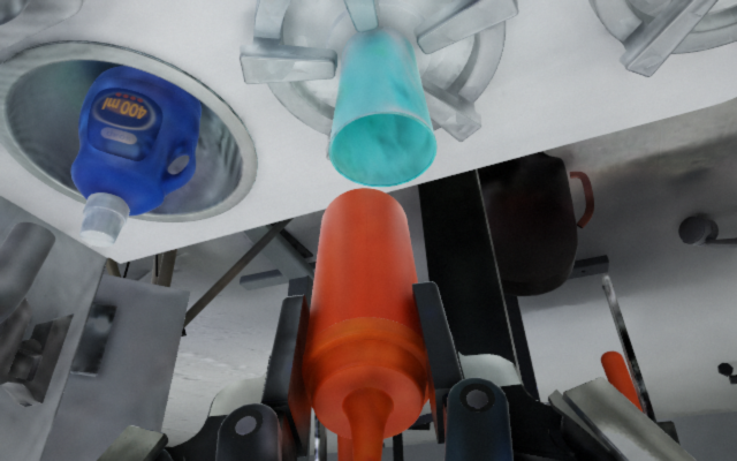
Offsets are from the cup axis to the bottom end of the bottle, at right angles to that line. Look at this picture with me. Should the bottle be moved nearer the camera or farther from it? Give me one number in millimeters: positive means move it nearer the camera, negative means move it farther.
+6.1 mm

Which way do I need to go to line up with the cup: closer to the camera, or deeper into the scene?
Closer to the camera.

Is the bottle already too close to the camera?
No

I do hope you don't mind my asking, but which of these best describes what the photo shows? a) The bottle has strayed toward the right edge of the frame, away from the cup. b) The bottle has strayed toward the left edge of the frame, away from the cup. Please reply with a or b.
b

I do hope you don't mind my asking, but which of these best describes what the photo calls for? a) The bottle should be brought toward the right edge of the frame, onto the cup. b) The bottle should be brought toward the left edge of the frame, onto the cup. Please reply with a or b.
a

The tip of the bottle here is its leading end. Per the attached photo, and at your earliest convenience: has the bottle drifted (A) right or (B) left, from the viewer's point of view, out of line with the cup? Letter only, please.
B

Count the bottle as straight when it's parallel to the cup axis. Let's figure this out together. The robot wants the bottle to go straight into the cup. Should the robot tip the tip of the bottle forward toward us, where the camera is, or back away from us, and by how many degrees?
Forward toward us, 26 degrees.
